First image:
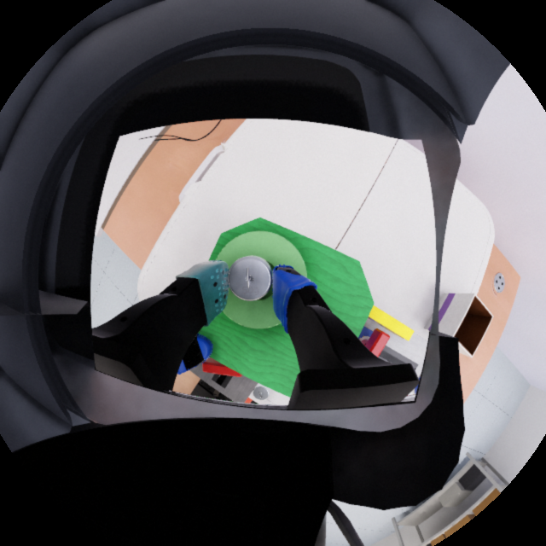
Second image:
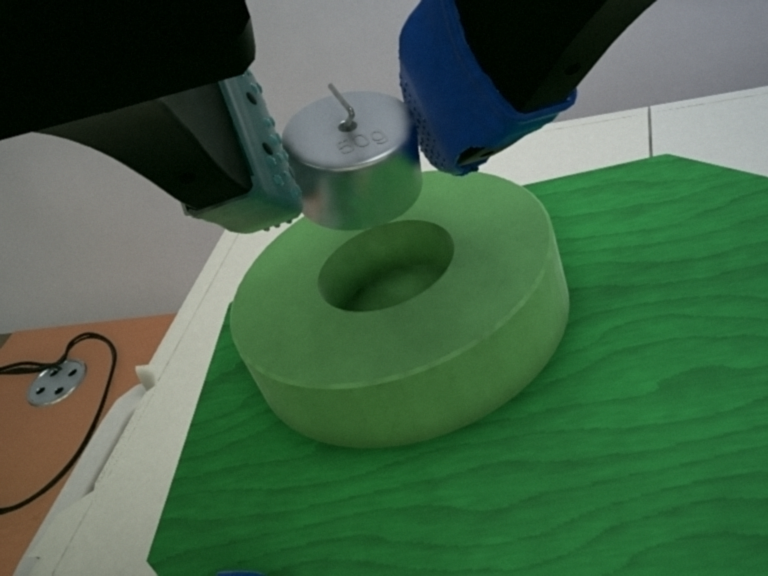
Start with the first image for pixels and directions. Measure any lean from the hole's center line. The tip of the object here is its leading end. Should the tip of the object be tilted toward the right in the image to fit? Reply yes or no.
yes

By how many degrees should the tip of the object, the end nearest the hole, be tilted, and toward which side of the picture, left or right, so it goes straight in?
7.3° to the right

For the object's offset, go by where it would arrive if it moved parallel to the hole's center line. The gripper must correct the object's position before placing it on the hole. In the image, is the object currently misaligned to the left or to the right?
To the right

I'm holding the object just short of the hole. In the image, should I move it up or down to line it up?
down

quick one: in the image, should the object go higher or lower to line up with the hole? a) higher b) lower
b

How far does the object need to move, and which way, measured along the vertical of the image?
1.4 mm toward the bottom

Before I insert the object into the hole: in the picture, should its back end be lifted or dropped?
Lifted

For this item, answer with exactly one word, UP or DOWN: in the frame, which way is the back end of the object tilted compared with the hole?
DOWN
